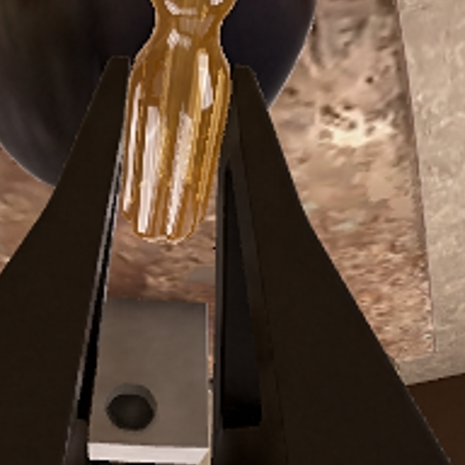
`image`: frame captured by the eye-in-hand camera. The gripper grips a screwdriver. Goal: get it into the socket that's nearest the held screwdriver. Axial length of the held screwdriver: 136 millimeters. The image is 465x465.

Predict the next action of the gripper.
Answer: Tilt the screwdriver's back end 4 degrees nearer to the camera, pivoting on its leading end. Shift the screwdriver 1.5 mm nearer to the camera. Then slide it straight in.
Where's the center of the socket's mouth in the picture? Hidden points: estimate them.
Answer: (131, 406)
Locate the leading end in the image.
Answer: (162, 219)
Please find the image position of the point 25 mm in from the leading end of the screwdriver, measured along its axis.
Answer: (172, 140)
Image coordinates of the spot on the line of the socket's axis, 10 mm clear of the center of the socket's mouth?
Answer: (132, 399)
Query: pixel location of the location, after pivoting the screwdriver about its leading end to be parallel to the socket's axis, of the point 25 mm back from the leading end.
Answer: (173, 149)
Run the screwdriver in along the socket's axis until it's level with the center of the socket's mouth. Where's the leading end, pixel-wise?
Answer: (131, 403)
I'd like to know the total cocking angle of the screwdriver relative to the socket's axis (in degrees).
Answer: 4
